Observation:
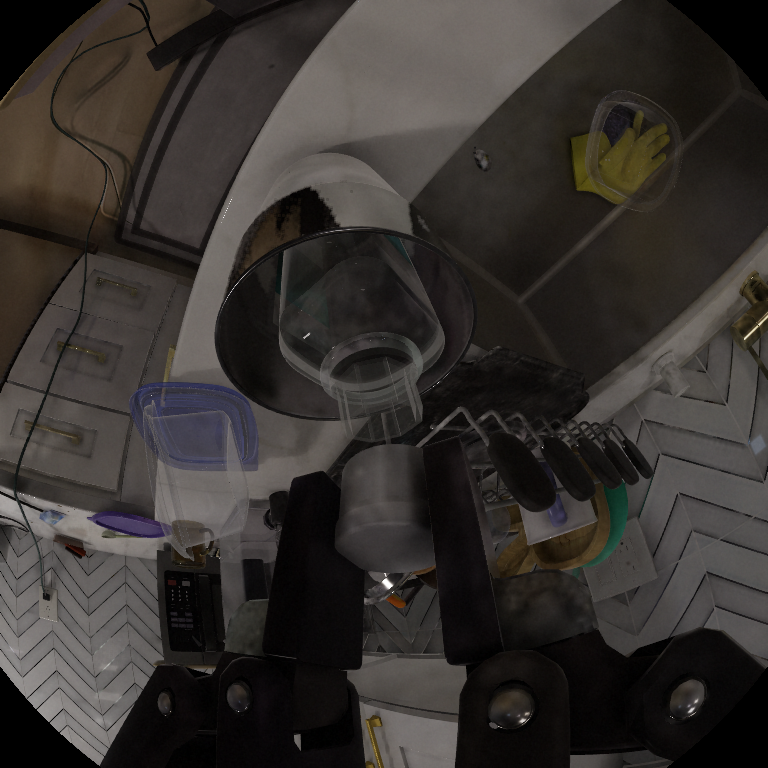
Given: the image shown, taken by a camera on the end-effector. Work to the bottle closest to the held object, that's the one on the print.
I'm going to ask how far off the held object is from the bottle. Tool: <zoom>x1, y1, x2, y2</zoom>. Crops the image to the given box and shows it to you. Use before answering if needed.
<zoom>290, 330, 530, 570</zoom>
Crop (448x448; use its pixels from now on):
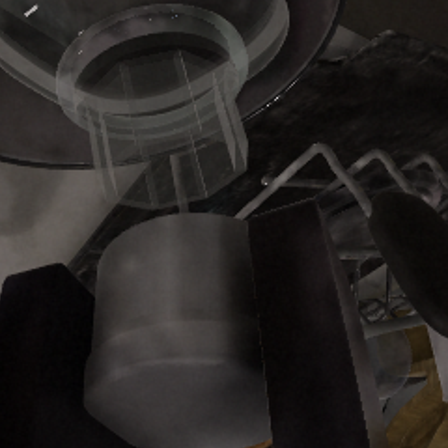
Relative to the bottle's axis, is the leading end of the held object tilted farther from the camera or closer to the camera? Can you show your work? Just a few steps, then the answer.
If it were straight, the held object would be seen about 71° from end-on
It's seen about 52° from end-on
Its back end leans 71 - 52 = 19° closer to the camera, so its leading end points farther from the camera
Final answer: farther
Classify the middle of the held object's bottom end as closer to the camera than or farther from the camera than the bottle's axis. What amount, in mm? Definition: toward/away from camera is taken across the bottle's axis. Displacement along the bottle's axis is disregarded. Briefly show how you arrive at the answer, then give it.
Leading end at (193, 276), bottle at (174, 173)
Gap along the axis ≈ 9.0 mm
Pushed straight on, it lands at (178, 211)
Its miss has a component of 37.7 px farther from the camera
Scale that way ≈ 3.71 px/mm
Offset = 37.7 / 3.71 = 10.2 mm
Final answer: 10.2 mm farther
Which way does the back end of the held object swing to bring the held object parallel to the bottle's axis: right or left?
right
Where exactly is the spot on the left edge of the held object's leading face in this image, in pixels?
(100, 284)
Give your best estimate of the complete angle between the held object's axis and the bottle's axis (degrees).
21
